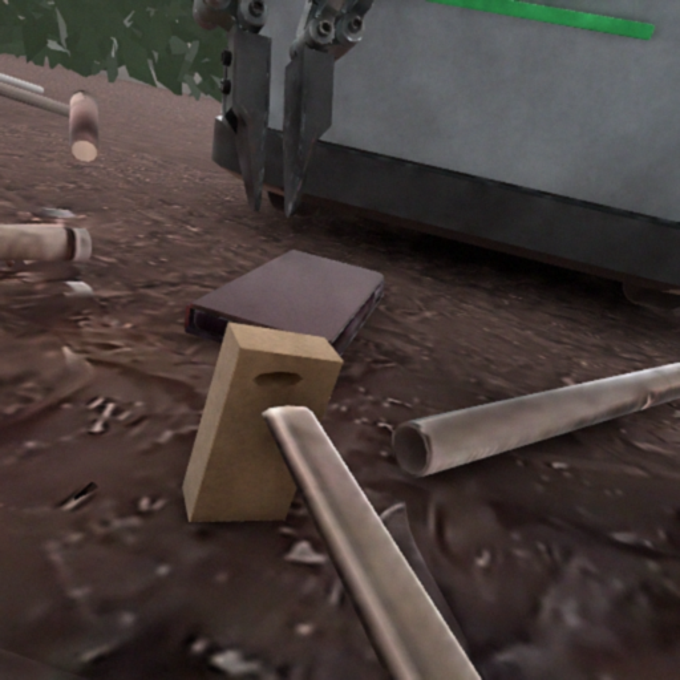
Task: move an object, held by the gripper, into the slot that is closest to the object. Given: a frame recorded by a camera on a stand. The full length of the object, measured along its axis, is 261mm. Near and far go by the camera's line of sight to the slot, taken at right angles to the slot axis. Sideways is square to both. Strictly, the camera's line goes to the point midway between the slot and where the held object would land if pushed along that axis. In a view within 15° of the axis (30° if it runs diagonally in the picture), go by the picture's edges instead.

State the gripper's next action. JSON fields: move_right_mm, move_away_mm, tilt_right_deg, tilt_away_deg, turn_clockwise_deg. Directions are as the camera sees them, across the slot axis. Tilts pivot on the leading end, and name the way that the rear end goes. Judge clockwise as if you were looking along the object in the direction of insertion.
{"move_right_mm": 2.0, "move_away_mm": -2.7, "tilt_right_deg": -1, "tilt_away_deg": 2, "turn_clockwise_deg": 0}
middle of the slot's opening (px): (278, 379)
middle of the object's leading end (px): (287, 412)
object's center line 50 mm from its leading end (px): (366, 556)
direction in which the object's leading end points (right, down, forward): [-0.37, -0.40, 0.84]
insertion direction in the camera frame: [-0.37, -0.43, 0.82]
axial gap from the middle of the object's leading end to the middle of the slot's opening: 11.5 mm
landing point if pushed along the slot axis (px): (275, 389)
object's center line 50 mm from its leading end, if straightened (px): (366, 562)
